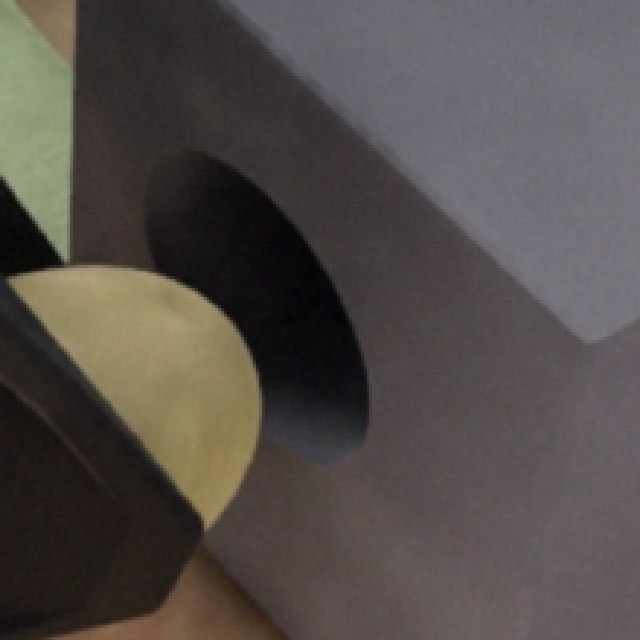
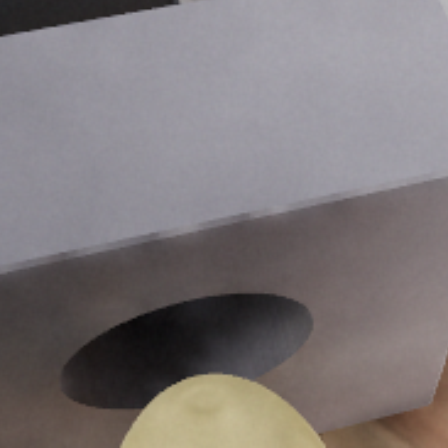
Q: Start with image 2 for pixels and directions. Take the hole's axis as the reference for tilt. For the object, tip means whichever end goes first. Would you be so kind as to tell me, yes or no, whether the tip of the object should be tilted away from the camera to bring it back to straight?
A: No

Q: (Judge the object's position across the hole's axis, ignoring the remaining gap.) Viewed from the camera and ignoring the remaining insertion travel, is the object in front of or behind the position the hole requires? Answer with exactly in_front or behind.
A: behind
